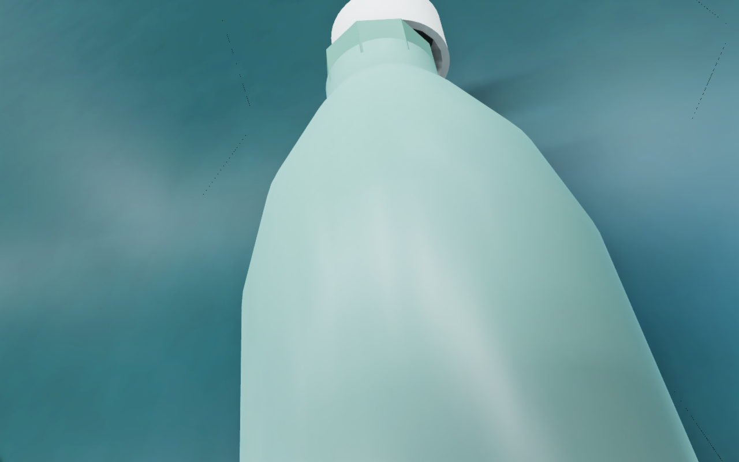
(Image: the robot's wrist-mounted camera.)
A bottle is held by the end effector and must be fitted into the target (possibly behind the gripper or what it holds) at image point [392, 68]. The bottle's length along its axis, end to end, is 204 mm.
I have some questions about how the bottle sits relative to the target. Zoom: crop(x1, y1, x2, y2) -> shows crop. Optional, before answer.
crop(130, 0, 590, 460)
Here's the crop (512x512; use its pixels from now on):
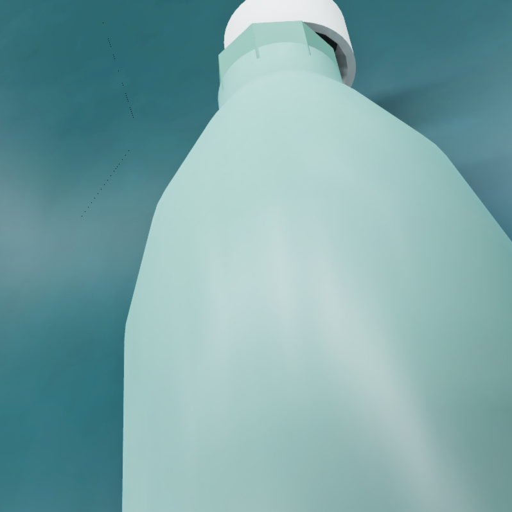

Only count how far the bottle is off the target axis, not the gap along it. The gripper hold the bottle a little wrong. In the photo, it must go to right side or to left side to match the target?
Right side

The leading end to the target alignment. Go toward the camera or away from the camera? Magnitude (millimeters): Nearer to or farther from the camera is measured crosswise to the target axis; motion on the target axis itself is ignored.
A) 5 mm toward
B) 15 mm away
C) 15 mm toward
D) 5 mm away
B

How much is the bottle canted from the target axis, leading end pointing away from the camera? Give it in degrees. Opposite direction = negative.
+2

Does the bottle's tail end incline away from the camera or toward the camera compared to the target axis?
Toward

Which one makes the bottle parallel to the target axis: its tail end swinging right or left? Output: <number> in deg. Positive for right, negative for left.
-1

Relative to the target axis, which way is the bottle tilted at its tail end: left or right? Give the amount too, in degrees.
Right, 1°
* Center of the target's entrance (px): (292, 76)
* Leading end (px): (275, 71)
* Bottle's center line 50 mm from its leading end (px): (312, 261)
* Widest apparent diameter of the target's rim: 112 px
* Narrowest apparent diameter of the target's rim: 86 px
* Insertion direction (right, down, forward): [-0.10, -0.81, 0.58]
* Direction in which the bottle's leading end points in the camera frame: [-0.11, -0.78, 0.61]
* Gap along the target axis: 15 mm
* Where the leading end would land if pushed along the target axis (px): (268, 26)
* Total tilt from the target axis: 3°
